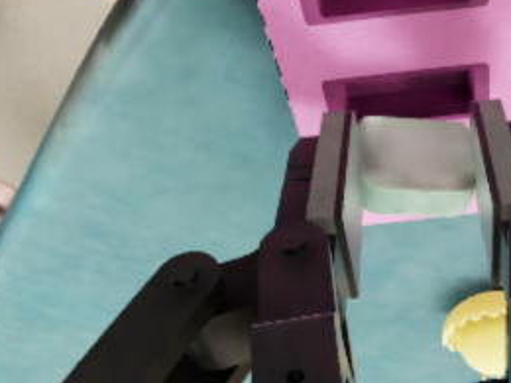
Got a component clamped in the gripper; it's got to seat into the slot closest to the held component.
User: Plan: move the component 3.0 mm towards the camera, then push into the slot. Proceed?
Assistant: Not yet. Tilt the component's tail end 2.5° away from the camera, pivoting on its leading end. Roll it 13.9° counterclockwise, as seen from its tail end. Then make that move, and push it straight in.
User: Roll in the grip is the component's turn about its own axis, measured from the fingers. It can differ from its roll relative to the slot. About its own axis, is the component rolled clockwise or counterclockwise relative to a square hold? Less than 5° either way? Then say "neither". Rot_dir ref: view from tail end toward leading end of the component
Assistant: clockwise
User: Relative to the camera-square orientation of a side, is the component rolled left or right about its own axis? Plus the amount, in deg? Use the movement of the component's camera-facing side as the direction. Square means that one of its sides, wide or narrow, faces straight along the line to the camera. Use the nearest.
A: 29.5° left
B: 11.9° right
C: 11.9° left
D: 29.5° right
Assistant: B
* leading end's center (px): [411, 132]
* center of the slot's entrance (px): [408, 98]
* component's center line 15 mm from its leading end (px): [415, 181]
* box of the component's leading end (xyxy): [356, 115, 467, 148]
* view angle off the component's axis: 47.2°
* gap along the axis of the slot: 8.3 mm
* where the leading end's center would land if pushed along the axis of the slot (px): [408, 107]
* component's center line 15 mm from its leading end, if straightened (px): [416, 182]
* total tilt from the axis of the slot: 2.6°
